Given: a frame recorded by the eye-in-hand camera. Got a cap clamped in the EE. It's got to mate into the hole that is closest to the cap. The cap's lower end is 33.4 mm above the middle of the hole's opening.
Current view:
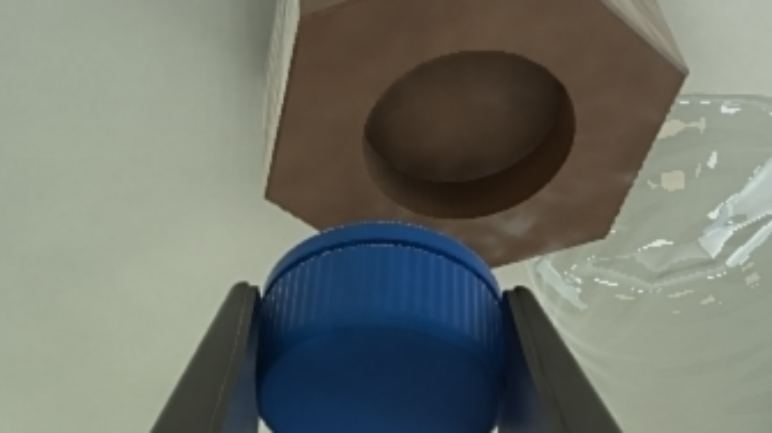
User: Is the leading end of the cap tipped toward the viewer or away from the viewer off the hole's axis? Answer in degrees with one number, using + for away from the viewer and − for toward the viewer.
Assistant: 1

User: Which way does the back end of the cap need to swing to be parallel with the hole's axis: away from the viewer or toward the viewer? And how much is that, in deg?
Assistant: away, 1°

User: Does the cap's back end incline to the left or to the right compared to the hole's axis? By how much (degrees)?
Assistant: left, 6°

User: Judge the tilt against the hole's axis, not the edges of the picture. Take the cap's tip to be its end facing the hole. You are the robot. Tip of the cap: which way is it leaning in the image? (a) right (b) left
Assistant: a

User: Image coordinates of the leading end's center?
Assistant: (381, 310)

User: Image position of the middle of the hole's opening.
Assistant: (468, 140)

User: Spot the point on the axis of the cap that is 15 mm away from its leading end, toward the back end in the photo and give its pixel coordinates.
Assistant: (378, 404)

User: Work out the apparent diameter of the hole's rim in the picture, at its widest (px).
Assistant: 216 px

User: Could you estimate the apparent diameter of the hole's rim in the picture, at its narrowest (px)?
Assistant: 165 px

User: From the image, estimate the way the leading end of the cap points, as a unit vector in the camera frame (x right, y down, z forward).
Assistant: [0.06, -0.71, 0.70]

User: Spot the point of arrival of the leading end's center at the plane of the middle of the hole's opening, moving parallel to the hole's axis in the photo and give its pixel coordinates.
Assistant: (363, 143)
